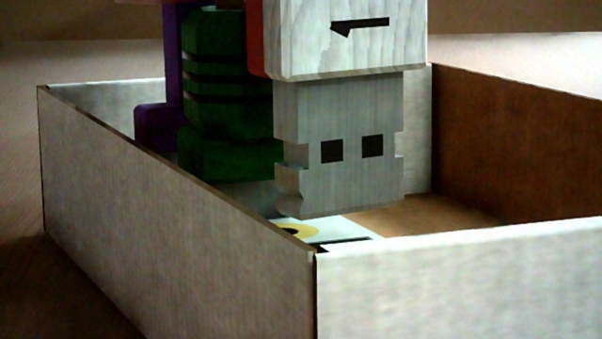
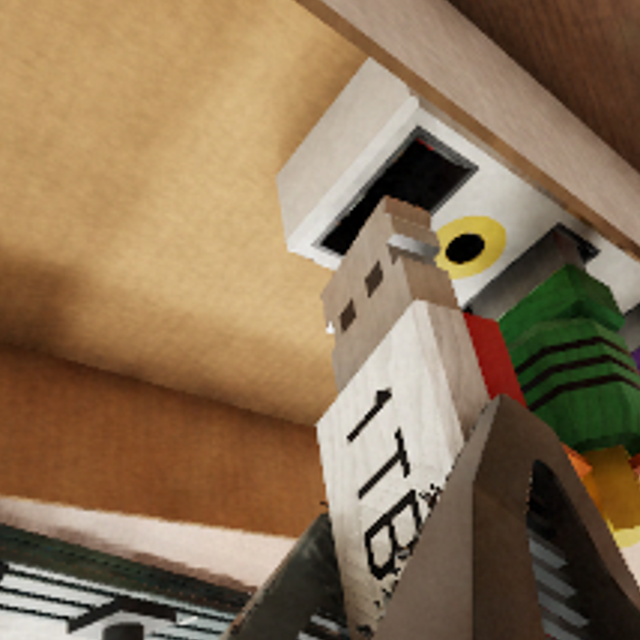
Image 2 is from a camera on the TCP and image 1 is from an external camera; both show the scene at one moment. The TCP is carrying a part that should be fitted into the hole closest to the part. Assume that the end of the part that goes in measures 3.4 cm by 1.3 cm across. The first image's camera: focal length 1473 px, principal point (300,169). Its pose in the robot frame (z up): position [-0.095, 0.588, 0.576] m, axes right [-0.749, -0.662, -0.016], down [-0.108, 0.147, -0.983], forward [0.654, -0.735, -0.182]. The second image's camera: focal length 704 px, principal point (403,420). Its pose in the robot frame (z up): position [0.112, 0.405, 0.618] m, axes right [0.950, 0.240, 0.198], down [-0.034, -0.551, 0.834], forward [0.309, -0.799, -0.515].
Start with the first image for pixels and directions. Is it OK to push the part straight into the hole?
Not yet. Twist the part 10° clockwise, as seen from its tail end. Shift the part 7.7 mm left and 2.2 mm away from the camera. Then slide it straight in.

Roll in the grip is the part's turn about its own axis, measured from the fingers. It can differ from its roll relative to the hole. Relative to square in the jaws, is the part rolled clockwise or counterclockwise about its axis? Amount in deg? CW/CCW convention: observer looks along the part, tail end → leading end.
counterclockwise, 10°

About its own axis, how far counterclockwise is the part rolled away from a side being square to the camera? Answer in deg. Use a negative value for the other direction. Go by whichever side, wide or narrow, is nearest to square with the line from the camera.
33
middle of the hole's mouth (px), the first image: (312,251)
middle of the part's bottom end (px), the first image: (340,209)
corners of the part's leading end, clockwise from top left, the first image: (276,213), (377,198), (403,206), (299,222)
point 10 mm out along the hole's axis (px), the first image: (312,216)
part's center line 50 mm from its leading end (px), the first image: (337,27)
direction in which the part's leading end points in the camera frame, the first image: [0.02, 0.98, 0.19]
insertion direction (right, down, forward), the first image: [0.02, 0.98, 0.18]
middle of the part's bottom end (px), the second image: (371,250)
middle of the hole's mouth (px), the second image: (393,207)
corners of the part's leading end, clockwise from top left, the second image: (382,191), (427,207), (361,300), (319,289)
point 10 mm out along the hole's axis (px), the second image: (400,235)
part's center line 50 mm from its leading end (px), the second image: (411,417)
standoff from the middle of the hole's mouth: 12.3 mm
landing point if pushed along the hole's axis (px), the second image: (363,216)
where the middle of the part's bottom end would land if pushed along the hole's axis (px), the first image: (340,253)
